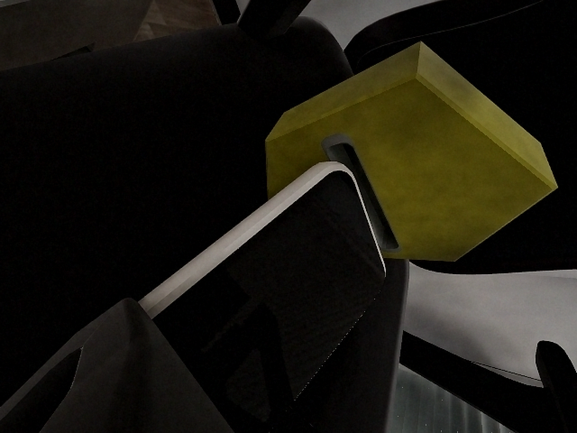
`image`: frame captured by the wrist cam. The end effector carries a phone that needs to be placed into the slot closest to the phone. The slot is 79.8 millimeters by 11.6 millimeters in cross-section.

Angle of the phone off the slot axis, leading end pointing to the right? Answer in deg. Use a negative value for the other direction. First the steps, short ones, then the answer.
Leading end at (365, 224)
50 mm back along its center line: (291, 300)
If it were straight, that would be at (341, 333)
The difference has a component of 56.7 px to the left
At about 2.66 px/mm, that's 56.7 / 2.66 = 21.3 mm
Its rear end leans asin(21.3 / 50) = 25° that way, so its leading end points to the right
=> +25

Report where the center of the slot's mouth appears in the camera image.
(368, 207)

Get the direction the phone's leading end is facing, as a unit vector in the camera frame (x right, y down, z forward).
[0.72, -0.61, 0.33]

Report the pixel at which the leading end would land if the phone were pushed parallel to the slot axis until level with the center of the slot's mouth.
(368, 207)
